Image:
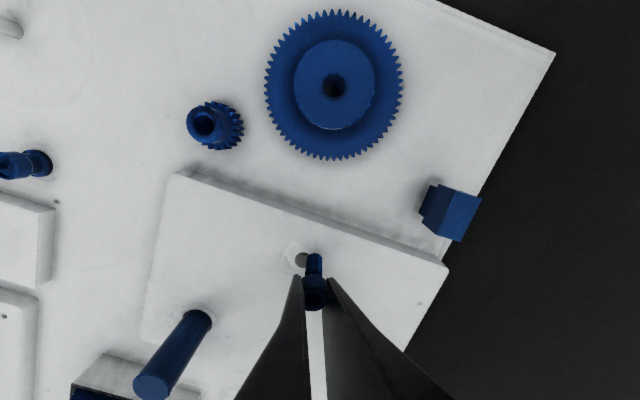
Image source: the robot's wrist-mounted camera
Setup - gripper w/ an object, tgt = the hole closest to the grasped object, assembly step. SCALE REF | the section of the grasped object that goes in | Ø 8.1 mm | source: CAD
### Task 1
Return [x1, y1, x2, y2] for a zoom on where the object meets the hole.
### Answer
[270, 220, 370, 320]
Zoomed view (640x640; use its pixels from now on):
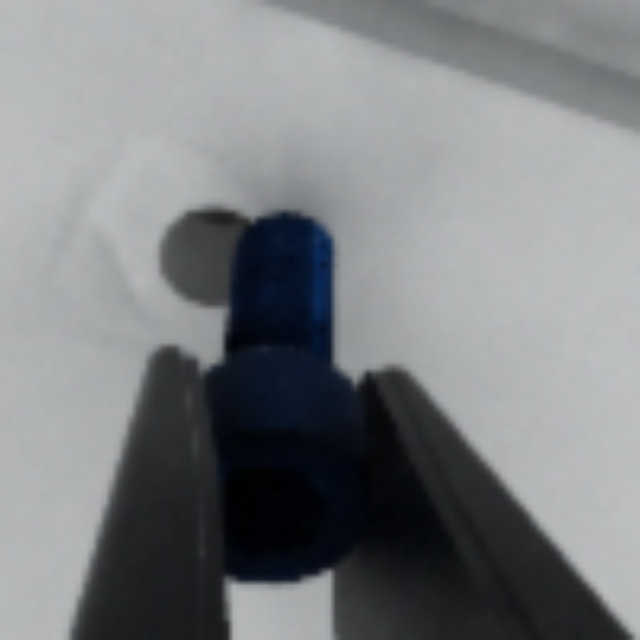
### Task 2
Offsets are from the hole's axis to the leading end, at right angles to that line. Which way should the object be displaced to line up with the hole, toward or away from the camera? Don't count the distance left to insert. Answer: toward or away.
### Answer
away
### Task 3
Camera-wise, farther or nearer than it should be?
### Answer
Nearer
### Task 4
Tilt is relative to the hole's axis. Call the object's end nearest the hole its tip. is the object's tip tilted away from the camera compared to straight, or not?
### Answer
no
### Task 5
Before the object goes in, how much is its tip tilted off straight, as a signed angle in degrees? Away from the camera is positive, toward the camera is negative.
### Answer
-4°
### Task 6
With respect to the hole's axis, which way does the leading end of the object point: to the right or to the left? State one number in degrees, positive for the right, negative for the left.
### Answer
-1
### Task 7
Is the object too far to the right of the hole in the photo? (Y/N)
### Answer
Y
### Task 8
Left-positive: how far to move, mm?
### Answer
6 mm
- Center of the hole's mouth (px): (213, 258)
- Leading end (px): (285, 250)
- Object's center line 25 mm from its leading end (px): (271, 472)
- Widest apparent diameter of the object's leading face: 101 px
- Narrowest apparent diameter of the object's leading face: 86 px
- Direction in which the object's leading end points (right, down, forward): [0.01, -0.33, 0.94]
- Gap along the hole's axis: 2 mm
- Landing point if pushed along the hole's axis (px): (285, 240)
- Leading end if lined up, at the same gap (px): (211, 268)
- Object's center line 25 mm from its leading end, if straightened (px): (269, 447)
